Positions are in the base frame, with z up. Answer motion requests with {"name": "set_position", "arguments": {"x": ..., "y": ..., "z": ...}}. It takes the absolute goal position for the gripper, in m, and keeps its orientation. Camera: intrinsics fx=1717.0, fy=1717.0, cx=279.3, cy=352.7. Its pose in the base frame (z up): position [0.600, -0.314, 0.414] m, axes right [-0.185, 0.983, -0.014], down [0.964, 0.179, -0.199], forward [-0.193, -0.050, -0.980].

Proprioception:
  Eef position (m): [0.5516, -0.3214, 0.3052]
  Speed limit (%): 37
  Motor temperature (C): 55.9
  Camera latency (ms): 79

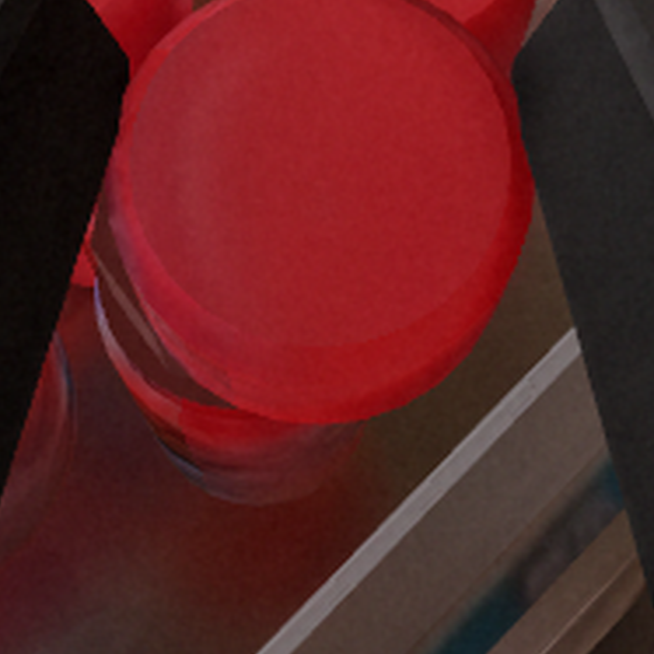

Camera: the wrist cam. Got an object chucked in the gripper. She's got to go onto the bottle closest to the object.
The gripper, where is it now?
[0.5516, -0.3214, 0.3052]
